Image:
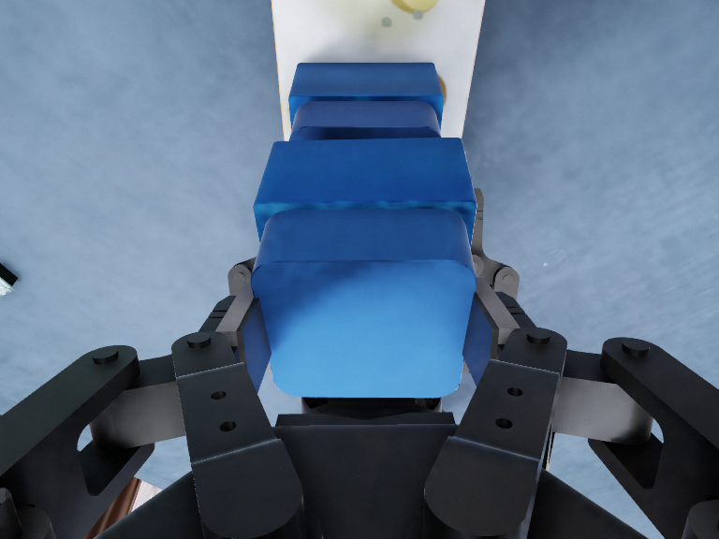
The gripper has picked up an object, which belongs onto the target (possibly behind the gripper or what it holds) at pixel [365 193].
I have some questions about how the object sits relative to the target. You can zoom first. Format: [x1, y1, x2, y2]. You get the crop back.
[140, 0, 540, 400]
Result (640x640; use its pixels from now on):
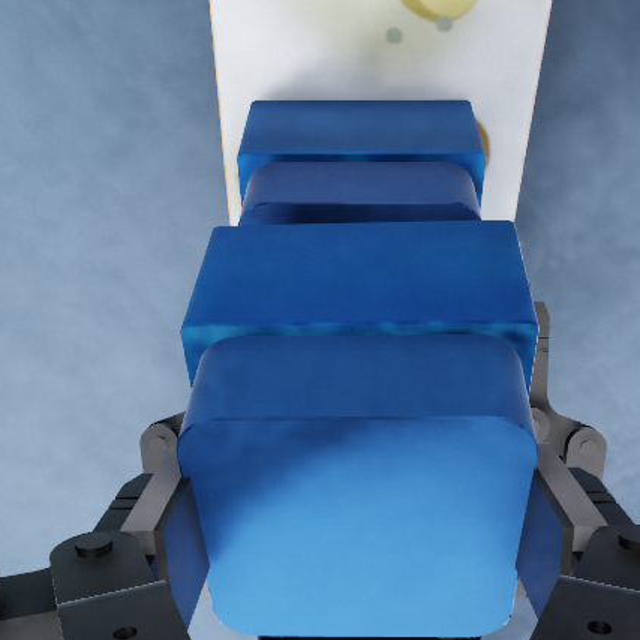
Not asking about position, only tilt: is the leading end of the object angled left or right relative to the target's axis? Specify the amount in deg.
Right, 1 degree
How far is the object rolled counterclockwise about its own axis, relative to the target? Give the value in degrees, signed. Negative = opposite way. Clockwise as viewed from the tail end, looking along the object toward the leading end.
1
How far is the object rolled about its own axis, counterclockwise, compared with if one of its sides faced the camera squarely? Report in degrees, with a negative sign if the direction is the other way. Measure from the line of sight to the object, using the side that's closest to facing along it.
3
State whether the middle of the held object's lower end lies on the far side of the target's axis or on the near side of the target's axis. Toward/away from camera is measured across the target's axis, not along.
Near side
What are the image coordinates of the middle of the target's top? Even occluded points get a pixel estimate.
(360, 310)
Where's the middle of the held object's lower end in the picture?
(365, 347)
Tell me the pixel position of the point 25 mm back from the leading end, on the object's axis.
(363, 417)
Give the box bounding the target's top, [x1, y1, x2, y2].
[232, 201, 488, 400]
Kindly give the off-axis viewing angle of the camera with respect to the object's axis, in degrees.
36 degrees
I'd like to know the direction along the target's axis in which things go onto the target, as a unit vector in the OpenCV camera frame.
[0.01, -0.66, 0.75]
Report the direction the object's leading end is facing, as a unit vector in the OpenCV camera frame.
[0.03, -0.67, 0.74]
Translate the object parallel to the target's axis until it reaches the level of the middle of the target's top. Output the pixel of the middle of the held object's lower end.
(365, 299)
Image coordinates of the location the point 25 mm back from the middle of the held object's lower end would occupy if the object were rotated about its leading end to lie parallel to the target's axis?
(365, 416)
